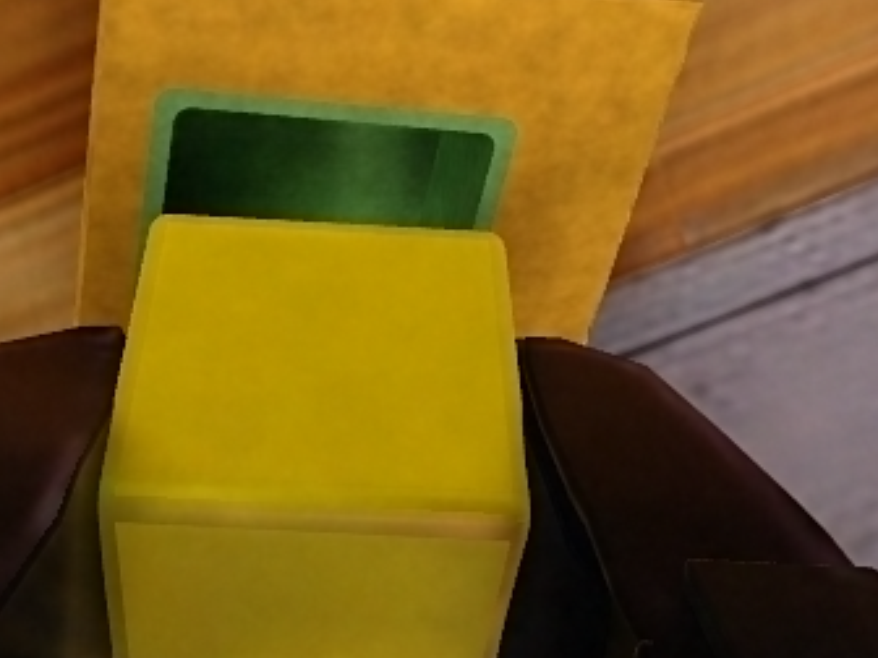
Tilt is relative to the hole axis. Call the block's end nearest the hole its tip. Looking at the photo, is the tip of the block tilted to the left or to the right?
To the right.
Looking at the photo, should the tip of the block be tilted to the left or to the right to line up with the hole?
To the left.
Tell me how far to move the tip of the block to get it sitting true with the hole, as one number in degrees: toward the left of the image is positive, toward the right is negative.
10°
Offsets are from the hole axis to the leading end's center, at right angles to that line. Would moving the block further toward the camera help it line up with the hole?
No
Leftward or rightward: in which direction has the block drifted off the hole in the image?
Leftward
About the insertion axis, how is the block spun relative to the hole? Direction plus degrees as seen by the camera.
CCW 7°
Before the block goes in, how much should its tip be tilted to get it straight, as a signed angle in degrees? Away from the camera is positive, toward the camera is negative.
+7°
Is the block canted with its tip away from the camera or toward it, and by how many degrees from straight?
Tip toward the camera, 7°
